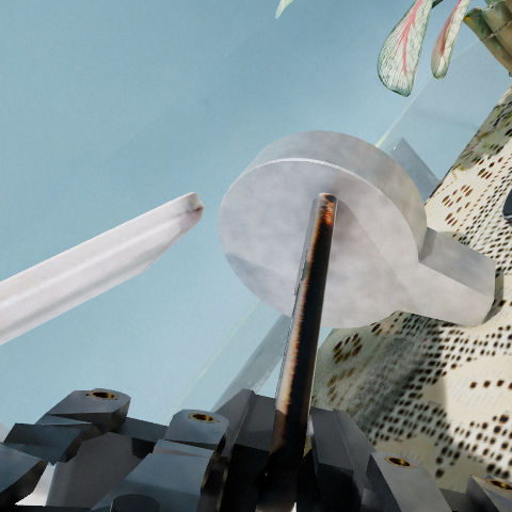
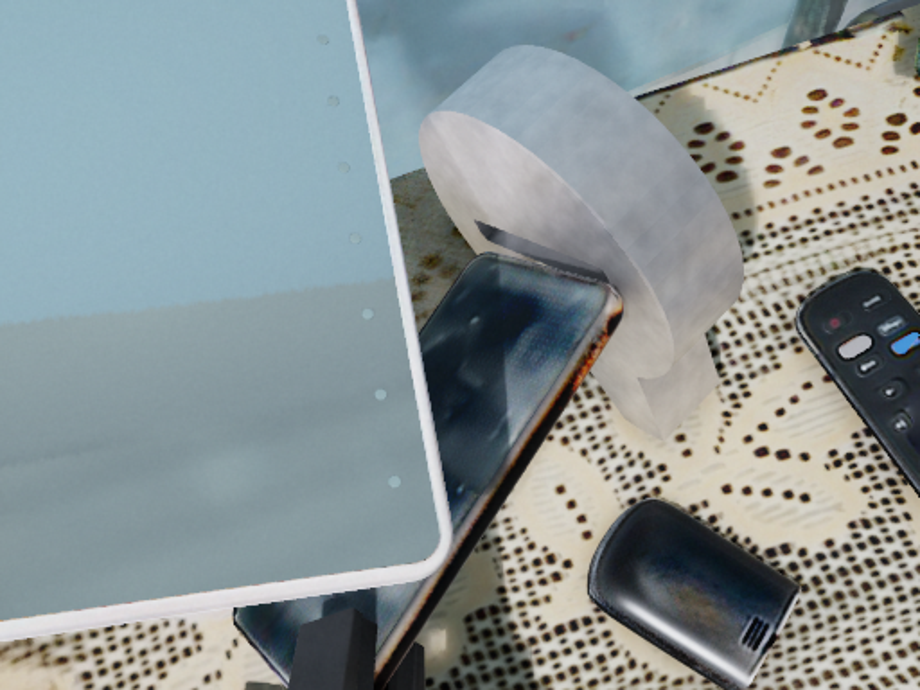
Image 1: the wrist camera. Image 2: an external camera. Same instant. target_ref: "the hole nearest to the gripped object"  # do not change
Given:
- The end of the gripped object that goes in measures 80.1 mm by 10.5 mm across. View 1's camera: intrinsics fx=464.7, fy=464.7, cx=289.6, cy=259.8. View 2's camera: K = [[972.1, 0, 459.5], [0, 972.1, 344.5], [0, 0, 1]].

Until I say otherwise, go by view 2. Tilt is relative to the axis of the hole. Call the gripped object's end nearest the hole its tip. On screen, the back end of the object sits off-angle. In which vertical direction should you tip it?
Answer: Up
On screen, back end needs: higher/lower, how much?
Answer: Higher, 12°
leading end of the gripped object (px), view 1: (315, 246)
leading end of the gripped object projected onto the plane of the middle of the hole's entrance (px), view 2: (557, 264)
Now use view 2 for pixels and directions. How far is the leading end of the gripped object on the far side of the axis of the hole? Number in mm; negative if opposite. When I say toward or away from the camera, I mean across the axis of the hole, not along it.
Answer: -7.3
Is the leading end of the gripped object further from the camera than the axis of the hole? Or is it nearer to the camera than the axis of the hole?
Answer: nearer
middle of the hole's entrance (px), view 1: (311, 254)
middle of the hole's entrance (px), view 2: (538, 252)
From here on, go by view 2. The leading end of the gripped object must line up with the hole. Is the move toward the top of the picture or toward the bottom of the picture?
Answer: up
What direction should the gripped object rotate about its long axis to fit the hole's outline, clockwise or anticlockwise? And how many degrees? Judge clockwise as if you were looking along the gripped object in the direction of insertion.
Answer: 0°
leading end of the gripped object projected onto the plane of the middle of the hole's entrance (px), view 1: (317, 242)
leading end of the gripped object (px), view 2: (551, 270)
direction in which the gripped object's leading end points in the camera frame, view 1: [0.15, -0.59, 0.79]
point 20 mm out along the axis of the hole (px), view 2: (500, 288)
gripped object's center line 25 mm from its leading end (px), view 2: (513, 326)
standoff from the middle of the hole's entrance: 3.6 mm
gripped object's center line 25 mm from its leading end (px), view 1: (311, 272)
